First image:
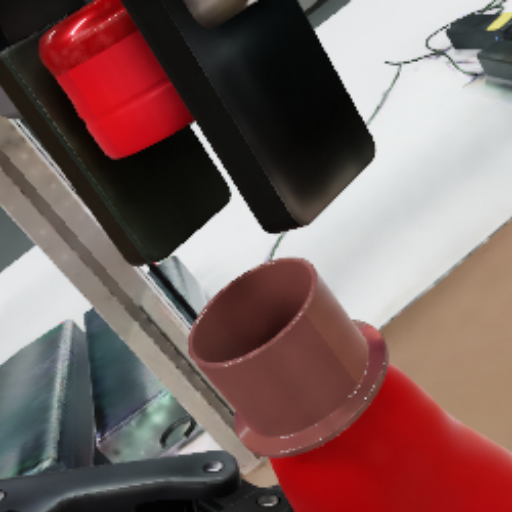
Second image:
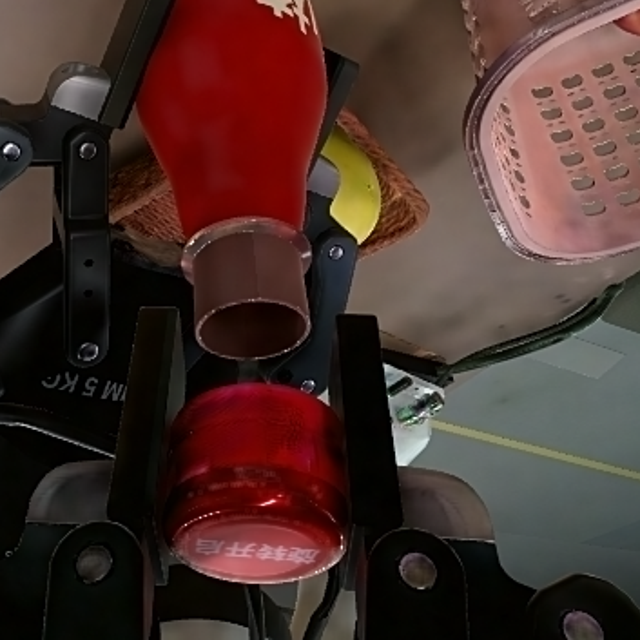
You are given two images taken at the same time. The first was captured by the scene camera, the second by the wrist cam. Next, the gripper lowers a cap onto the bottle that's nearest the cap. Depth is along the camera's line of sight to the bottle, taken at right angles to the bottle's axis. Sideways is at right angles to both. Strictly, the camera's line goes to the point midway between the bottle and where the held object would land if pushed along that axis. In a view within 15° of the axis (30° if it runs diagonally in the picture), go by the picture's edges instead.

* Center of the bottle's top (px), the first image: [250, 308]
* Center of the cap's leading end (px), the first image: [189, 107]
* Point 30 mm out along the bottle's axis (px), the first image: [132, 156]
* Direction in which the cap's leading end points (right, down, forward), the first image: [0.49, 0.79, 0.38]
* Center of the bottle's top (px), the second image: [253, 331]
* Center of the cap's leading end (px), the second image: [256, 432]
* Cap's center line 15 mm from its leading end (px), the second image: [256, 522]
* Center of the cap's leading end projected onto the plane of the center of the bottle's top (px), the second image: [243, 290]
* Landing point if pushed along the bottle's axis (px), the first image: [286, 244]
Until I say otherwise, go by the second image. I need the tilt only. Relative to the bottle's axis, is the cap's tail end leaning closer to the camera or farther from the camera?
Closer
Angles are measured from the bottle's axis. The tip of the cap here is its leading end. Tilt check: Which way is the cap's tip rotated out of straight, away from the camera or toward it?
The tip is rotated 8° away from the camera.
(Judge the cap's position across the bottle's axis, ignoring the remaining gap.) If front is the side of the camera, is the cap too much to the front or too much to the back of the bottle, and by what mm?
Too much to the front, 15.0 mm.
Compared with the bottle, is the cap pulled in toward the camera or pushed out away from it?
Pulled in
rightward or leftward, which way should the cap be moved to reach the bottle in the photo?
rightward
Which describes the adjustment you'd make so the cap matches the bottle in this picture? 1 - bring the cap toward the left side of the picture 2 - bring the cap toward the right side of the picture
2
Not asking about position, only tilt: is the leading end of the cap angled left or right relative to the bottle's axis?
Right
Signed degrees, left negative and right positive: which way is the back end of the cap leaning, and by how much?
-5°
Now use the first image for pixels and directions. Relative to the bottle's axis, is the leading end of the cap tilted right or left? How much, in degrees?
Left, 3°
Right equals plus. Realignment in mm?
-10.7 mm
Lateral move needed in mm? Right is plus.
-10.7 mm
